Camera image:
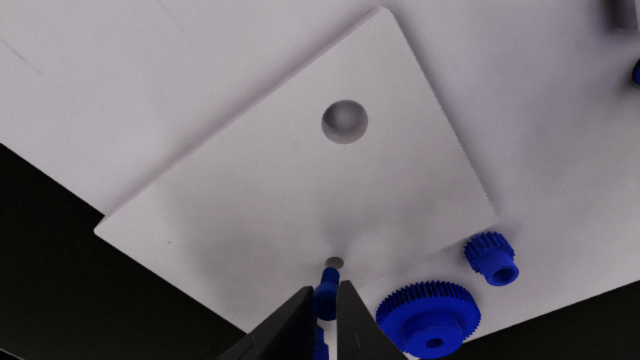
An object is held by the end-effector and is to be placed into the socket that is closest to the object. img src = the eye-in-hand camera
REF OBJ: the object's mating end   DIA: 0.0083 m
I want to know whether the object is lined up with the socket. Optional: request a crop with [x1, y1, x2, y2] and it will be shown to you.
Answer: [270, 220, 400, 350]
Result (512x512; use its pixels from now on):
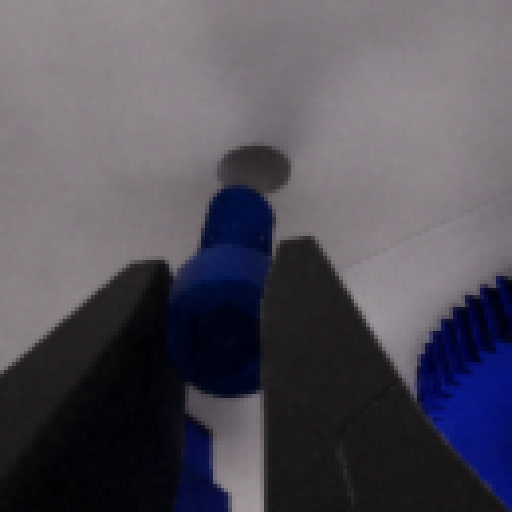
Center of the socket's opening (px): (253, 172)
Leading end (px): (240, 216)
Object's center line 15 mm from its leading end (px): (232, 275)
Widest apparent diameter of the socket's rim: 73 px
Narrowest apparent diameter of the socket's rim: 51 px
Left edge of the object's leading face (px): (206, 218)
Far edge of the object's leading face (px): (241, 249)
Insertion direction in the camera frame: [-0.02, -0.55, 0.84]
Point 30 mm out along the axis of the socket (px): (271, 394)
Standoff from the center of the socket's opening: 6.6 mm
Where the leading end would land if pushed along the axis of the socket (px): (237, 174)
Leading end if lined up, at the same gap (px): (257, 215)
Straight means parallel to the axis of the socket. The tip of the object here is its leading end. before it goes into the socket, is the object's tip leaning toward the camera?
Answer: no
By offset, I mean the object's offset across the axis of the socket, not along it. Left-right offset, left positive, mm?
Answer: 2.0 mm
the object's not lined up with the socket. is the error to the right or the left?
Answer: to the left
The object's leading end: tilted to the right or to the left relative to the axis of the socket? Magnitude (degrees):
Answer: Right, 5°
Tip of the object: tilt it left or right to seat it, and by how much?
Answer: Left by 5°
